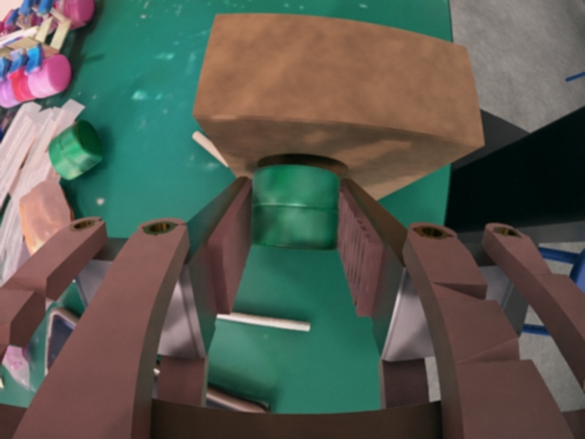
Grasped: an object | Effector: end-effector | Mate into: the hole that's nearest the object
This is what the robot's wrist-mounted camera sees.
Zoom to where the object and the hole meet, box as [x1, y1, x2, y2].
[230, 110, 400, 280]
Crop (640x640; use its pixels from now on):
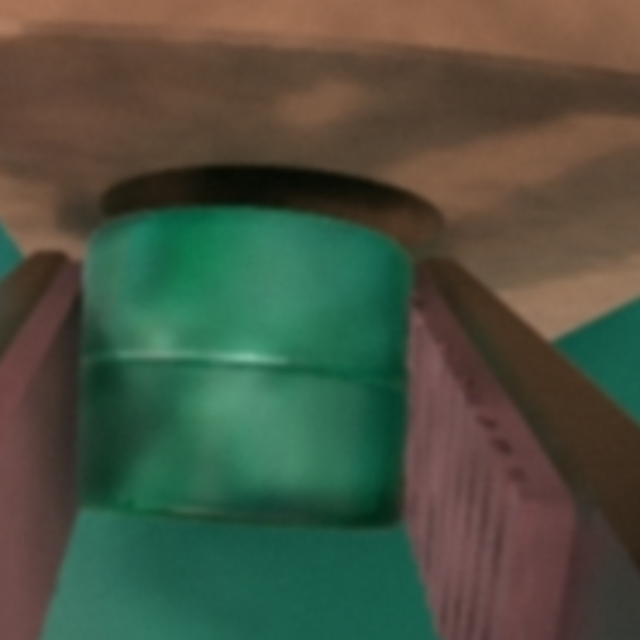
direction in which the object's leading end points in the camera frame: [0.07, -0.99, 0.08]
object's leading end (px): (250, 246)
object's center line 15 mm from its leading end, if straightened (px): (241, 400)
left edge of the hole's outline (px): (100, 208)
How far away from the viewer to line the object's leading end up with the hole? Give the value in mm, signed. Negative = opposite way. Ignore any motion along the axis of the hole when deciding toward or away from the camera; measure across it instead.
0
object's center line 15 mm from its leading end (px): (240, 400)
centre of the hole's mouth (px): (271, 217)
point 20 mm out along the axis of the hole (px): (259, 422)
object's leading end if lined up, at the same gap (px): (270, 247)
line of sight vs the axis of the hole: 75°
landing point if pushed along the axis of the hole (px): (252, 216)
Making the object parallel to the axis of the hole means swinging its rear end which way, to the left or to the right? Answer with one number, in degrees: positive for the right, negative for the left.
0
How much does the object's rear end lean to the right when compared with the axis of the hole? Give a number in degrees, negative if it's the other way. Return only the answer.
0
